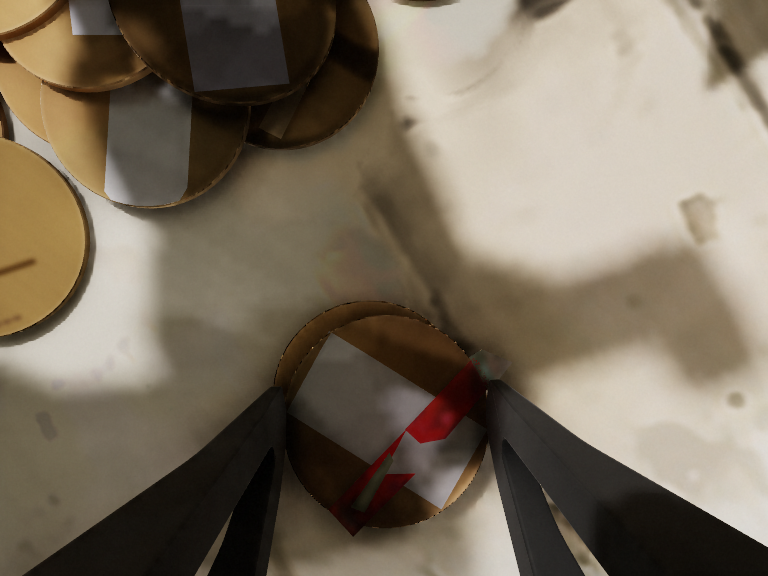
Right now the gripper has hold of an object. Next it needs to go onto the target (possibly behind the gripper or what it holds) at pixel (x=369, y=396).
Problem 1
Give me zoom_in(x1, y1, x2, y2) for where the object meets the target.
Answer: zoom_in(170, 200, 530, 560)
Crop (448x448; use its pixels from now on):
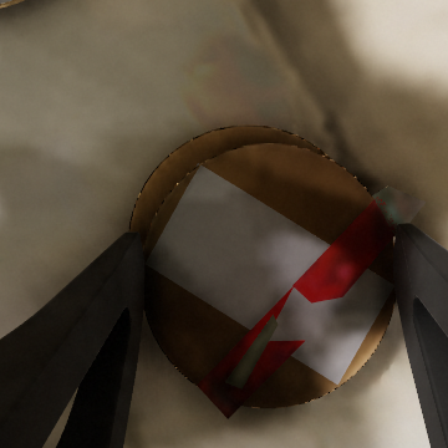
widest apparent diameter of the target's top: 240 px
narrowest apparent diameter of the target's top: 235 px
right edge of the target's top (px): (367, 235)
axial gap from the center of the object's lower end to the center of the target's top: 7.3 mm
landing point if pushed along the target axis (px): (268, 259)
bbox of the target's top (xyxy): [126, 124, 367, 361]
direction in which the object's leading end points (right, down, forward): [-0.03, 0.11, 0.99]
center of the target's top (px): (248, 244)
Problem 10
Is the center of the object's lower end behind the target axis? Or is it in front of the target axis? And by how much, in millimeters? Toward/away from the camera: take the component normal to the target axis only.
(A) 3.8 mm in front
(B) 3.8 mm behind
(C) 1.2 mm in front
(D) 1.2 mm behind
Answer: B
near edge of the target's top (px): (240, 124)
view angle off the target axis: 18 degrees
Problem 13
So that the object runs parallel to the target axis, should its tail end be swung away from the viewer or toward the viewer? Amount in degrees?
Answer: away, 9 degrees
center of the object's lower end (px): (269, 270)
